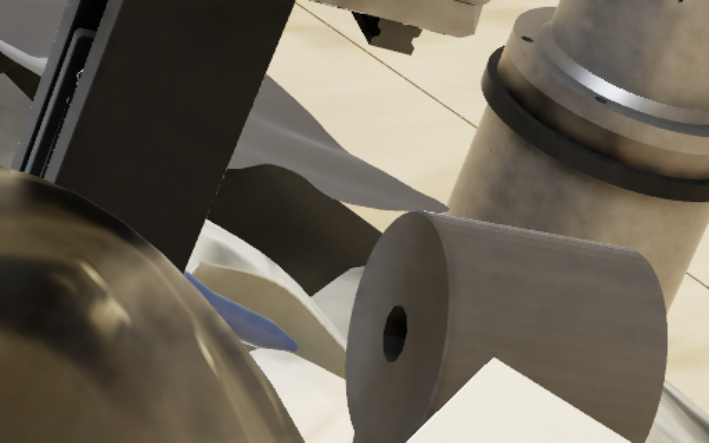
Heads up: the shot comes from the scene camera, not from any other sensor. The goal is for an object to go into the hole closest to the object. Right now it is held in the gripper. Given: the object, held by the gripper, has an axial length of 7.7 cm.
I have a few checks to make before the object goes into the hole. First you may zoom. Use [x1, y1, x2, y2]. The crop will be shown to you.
[120, 143, 420, 443]
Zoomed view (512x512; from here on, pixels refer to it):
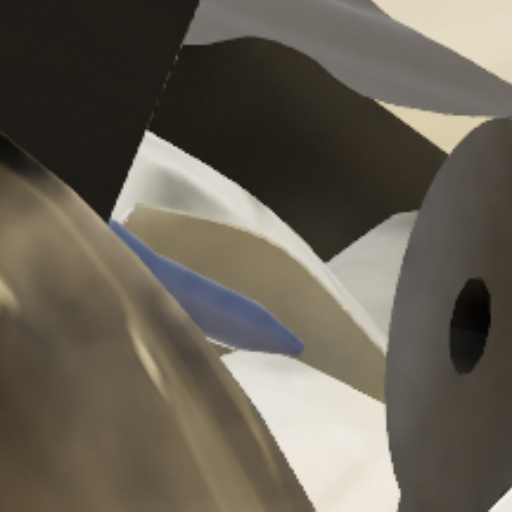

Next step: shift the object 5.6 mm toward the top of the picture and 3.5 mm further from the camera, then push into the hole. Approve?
No. Swing the object's back end 13° toward the bottom of the picture and 7° further from the camera, pivoting on its leading end. Then make that move, and guide it straight in.

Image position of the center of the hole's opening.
[469, 325]

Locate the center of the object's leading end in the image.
[299, 349]

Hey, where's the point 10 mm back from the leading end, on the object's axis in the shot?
[226, 317]

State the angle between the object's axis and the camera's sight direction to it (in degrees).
63

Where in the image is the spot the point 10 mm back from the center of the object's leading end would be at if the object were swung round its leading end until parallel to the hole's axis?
[216, 336]

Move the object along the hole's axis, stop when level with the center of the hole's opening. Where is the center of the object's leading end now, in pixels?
[473, 376]
